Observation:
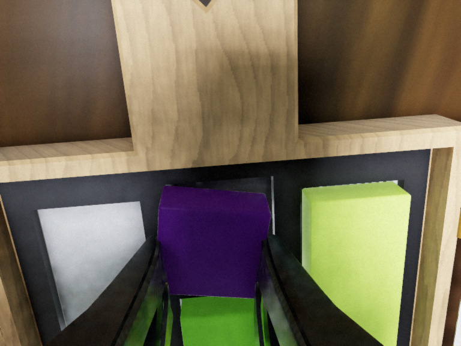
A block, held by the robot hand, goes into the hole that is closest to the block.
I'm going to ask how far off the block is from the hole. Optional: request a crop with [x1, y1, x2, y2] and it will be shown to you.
[50, 80, 310, 340]
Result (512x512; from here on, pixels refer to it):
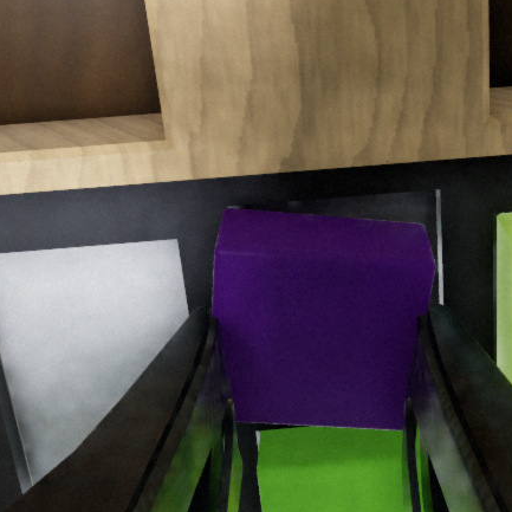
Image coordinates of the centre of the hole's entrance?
(341, 293)
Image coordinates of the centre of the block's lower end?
(316, 298)
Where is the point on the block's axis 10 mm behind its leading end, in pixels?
(316, 341)
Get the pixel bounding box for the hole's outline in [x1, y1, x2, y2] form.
[225, 188, 446, 390]
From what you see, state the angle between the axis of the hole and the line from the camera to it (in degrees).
27°
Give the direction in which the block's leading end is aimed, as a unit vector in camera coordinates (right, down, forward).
[-0.05, -0.43, 0.90]
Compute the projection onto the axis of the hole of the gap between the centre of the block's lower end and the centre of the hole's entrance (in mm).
2.2 mm
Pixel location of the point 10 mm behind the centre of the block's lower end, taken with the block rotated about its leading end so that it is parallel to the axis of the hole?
(317, 334)
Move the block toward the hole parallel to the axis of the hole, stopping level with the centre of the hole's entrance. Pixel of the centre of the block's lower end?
(316, 291)
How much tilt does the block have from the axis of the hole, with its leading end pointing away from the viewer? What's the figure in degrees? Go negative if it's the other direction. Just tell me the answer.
-6
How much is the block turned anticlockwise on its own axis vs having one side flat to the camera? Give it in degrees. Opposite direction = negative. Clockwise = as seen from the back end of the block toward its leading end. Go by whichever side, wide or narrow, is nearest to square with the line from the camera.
-6
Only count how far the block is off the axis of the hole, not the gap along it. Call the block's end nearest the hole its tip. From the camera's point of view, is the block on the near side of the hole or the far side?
The near side.
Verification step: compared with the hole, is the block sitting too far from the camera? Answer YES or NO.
NO
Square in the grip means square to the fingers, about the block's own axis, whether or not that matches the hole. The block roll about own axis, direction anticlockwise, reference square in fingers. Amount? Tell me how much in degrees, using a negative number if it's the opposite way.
-6
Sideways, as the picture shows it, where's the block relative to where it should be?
Too far left
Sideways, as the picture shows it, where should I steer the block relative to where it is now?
Further right
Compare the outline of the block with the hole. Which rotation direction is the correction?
Counterclockwise
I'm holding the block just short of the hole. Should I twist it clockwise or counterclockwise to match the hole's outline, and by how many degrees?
Counterclockwise, 10 degrees.
